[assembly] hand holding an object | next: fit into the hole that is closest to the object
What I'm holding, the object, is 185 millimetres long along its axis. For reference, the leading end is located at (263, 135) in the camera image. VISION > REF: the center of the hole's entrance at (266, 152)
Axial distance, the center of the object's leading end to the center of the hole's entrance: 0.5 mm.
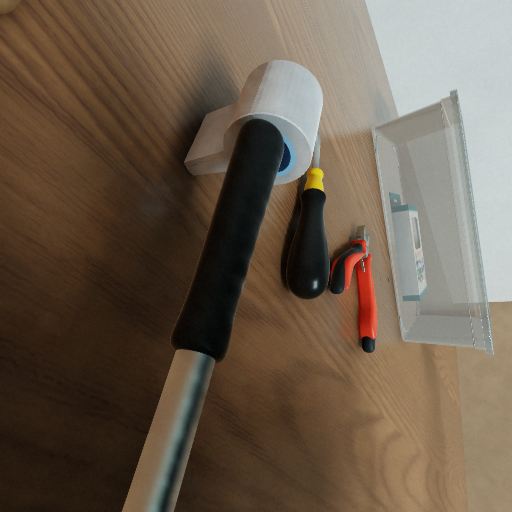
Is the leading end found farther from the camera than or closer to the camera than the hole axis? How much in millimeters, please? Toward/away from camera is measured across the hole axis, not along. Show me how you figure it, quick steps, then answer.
Leading end at (263, 135), hole at (266, 152)
Gap along the axis ≈ 0.5 mm
Pushed straight in, it lands at (264, 134)
Its miss has a component of 17.0 px closer to the camera
Scale that way ≈ 2.04 px/mm
Offset = 17.0 / 2.04 = 8.3 mm
Final answer: Closer, 8.3 mm
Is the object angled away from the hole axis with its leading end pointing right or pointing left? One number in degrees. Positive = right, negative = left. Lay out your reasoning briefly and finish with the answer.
Leading end at (263, 135)
50 mm back along its center line: (229, 245)
If it were straight, that would be at (229, 243)
The difference has a component of 1.0 px right
At about 3.33 px/mm, that's 1.0 / 3.33 = 0.3 mm
Its tail end leans asin(0.3 / 50) = 0° that way
Final answer: 0
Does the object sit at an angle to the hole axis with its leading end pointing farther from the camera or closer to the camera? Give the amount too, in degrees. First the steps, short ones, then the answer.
If it were straight, the object would be seen about 40° from end-on
It's seen about 42° from end-on
Its tail end leans 42 - 40 = 2° farther from the camera, so its leading end points closer to the camera
Final answer: Closer, 2 deg
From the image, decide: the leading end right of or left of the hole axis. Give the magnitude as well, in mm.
Left, 3.0 mm
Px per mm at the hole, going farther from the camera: 1.9
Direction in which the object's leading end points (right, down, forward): [0.22, -0.84, 0.50]
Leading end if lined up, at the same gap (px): (266, 153)
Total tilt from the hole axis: 1 deg
